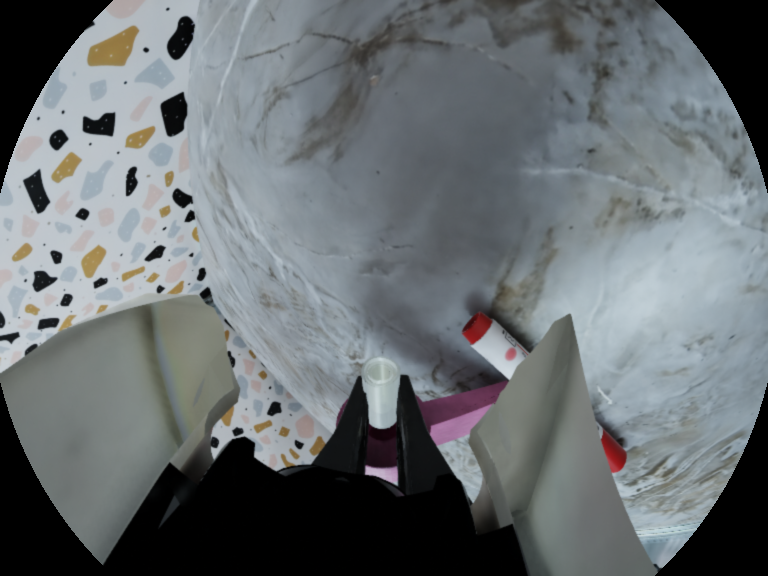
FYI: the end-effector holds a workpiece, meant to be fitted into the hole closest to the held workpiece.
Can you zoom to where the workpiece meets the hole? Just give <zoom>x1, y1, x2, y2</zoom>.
<zoom>300, 360, 430, 490</zoom>
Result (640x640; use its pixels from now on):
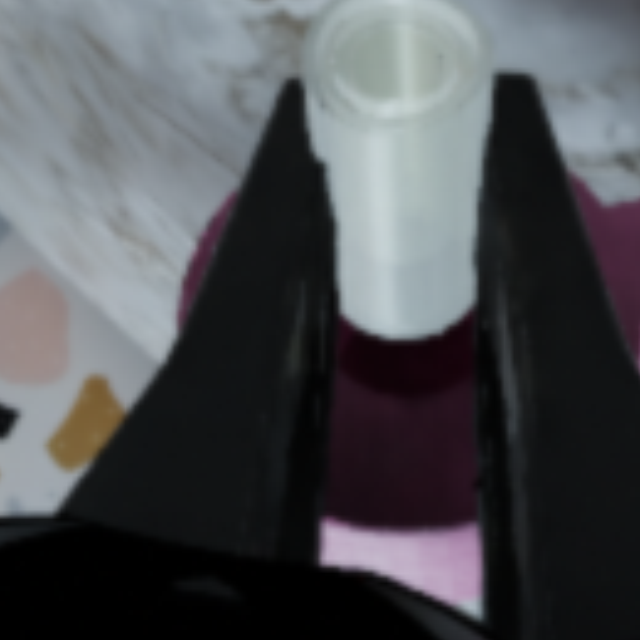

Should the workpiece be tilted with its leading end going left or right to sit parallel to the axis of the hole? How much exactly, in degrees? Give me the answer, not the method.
right, 2 deg

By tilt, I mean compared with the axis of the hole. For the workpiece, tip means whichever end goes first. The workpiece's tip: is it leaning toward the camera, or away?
toward

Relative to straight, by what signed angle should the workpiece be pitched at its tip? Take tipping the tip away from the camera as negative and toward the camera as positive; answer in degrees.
-5°

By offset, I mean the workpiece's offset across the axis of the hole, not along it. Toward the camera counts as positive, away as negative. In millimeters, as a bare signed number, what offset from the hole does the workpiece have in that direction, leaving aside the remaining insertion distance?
-2
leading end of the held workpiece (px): (404, 271)
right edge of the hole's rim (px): (502, 302)
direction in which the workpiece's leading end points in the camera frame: [0.01, 0.82, 0.58]
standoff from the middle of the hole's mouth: 7 mm
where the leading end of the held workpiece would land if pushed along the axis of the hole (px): (407, 298)
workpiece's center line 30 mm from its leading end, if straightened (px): (389, 123)
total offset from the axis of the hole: 2 mm
